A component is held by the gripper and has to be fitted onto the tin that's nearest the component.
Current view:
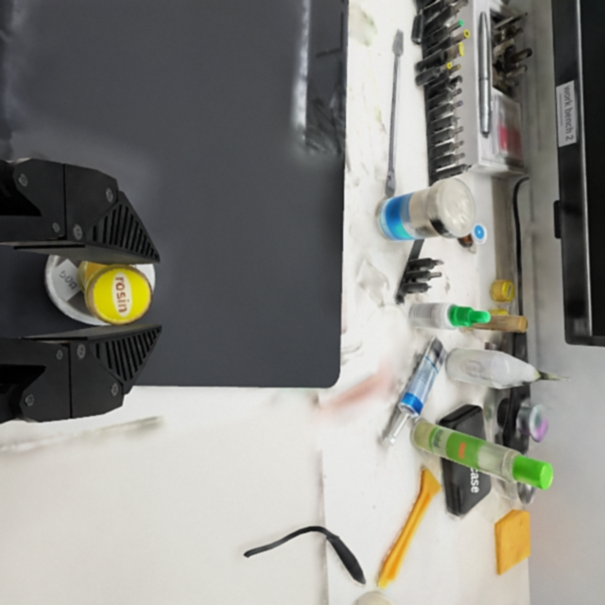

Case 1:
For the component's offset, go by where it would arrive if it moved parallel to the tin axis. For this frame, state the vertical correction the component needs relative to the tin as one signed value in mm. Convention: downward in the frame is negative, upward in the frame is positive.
+11.3 mm

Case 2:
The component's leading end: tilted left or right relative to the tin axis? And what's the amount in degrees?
1.0° left

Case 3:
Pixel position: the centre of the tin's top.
x=109, y=275

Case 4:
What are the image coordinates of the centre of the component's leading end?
x=118, y=294

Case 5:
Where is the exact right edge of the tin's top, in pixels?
x=135, y=276

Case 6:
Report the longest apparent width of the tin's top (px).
53

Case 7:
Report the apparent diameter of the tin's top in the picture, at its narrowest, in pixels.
48

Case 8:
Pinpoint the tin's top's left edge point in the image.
x=82, y=274

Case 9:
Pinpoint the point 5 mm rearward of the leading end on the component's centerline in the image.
x=120, y=294

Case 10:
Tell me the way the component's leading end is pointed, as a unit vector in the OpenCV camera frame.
[-0.58, 0.00, 0.81]

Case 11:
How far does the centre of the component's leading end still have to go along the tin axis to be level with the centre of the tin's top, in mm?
Unclear from nearly end-on: probably 22 to 48 mm. A look from the side would settle it.

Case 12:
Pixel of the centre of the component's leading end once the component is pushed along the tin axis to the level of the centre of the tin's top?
x=108, y=296

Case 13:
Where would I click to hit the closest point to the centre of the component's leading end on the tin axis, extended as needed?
x=119, y=272
